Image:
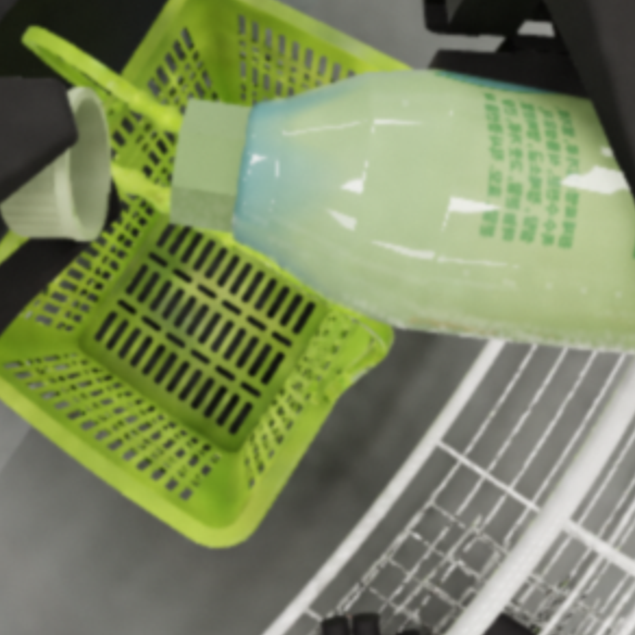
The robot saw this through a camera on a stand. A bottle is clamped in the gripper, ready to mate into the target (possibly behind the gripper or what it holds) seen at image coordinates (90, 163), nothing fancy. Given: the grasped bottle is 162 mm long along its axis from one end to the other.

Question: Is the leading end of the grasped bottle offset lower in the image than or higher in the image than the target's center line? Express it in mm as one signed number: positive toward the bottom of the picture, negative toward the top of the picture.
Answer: -0.1
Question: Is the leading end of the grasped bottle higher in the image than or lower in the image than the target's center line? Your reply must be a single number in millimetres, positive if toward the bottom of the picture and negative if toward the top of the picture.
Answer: -0.1
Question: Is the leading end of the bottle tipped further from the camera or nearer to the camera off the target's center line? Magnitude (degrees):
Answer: 3° nearer
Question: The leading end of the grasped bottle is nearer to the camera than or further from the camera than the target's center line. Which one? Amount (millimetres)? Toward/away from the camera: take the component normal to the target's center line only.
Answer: 0.0 mm
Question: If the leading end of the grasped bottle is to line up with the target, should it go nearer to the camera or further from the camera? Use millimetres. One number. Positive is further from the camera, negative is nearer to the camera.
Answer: 0.0
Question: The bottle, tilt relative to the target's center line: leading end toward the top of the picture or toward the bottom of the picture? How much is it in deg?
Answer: 10° up
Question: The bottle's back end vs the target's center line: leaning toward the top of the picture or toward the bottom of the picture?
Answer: Down
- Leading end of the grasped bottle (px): (181, 161)
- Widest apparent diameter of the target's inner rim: 135 px
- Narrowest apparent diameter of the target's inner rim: 38 px
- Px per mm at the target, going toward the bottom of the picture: 4.8
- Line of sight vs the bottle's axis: 84°
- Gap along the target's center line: 19.4 mm
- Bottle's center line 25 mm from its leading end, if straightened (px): (305, 159)
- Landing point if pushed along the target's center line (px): (90, 163)
